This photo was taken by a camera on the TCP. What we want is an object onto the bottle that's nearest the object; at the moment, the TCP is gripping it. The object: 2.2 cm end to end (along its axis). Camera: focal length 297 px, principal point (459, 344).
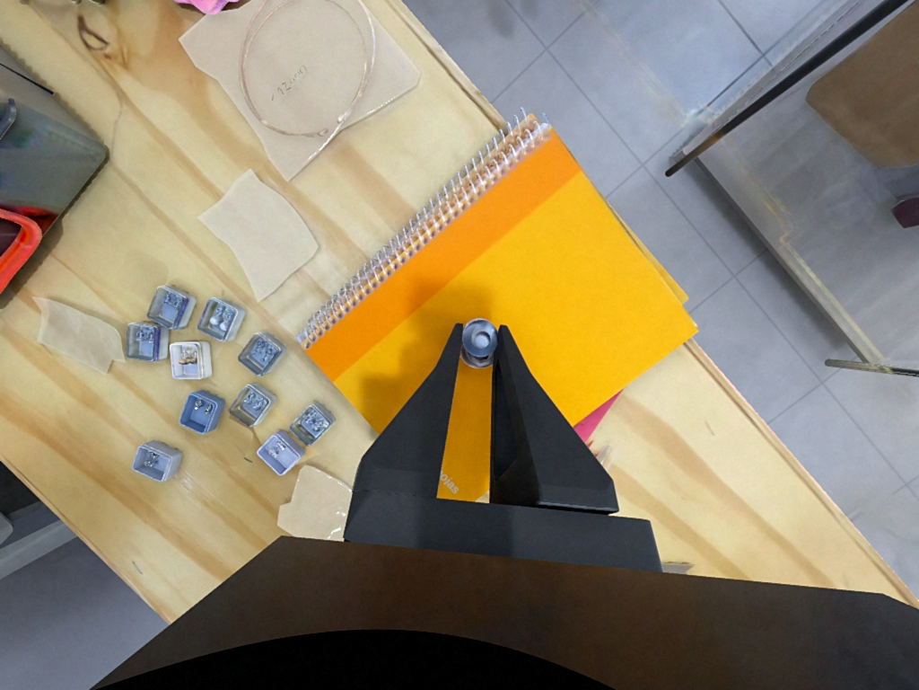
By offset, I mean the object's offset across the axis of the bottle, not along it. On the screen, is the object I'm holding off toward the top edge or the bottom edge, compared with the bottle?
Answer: top
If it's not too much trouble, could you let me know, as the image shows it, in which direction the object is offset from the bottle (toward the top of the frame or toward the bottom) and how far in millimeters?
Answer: Toward the top of the frame, 7.6 mm
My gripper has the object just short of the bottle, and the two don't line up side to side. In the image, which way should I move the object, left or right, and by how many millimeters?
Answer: Right, 1.1 mm
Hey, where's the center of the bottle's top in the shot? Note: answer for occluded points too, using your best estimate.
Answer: (481, 352)
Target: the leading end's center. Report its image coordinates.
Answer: (479, 337)
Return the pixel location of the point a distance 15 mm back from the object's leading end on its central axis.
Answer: (481, 338)
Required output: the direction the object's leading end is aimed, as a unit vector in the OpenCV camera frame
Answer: [0.01, -0.08, 1.00]
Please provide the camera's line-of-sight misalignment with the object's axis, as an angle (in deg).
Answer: 5
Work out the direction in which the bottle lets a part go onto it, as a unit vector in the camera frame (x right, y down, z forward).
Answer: [0.04, -0.10, 0.99]
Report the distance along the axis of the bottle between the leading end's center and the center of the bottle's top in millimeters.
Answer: Can't tell exactly when looking along the axis: about 0 to 5 mm. A side view would help.
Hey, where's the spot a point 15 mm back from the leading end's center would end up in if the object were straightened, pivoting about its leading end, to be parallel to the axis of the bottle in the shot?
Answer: (480, 339)
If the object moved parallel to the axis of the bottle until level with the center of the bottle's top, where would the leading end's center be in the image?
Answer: (479, 336)
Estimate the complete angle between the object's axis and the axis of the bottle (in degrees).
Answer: 2
